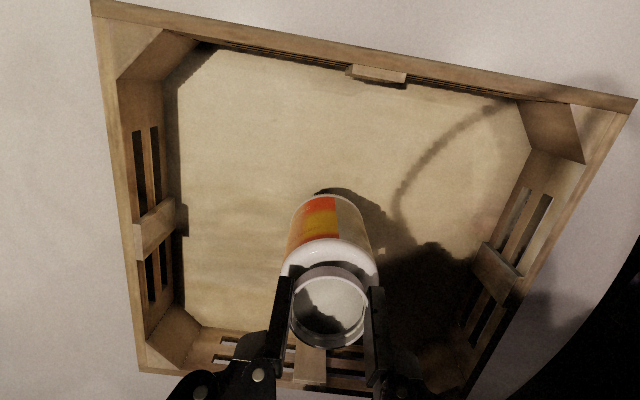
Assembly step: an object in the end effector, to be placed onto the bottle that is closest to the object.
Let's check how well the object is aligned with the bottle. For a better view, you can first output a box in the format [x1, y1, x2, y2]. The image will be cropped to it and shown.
[230, 230, 390, 390]
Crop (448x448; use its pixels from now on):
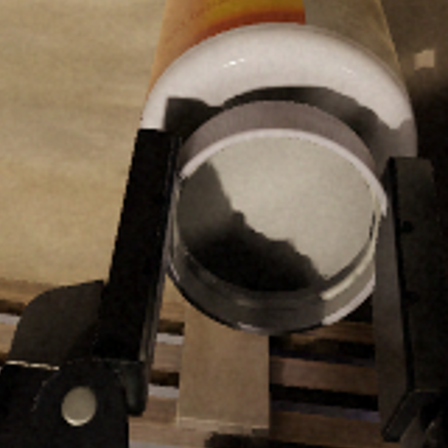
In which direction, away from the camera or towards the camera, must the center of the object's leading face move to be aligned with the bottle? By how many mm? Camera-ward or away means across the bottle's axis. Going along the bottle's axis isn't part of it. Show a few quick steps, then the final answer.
Leading end at [274, 197], bottle at [278, 166]
Gap along the axis ≈ 7.7 mm
Pushed straight on, it lands at [273, 168]
Its miss has a component of 2.2 px away from the camera
Scale that way ≈ 4.11 px/mm
Offset = 2.2 / 4.11 = 0.5 mm
Answer: Towards, 0.5 mm
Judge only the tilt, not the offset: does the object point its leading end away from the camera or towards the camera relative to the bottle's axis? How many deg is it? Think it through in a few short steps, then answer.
If it were straight, the object would be seen about 43° from end-on
It's seen about 33° from end-on
Its tail end leans 43 - 33 = 10° towards the camera, so its leading end points away from the camera
Answer: Away, 10°
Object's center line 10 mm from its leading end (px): [275, 231]
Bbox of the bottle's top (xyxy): [145, 51, 412, 265]
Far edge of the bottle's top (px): [282, 266]
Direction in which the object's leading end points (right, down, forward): [0.00, -0.23, 0.97]
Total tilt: 9°
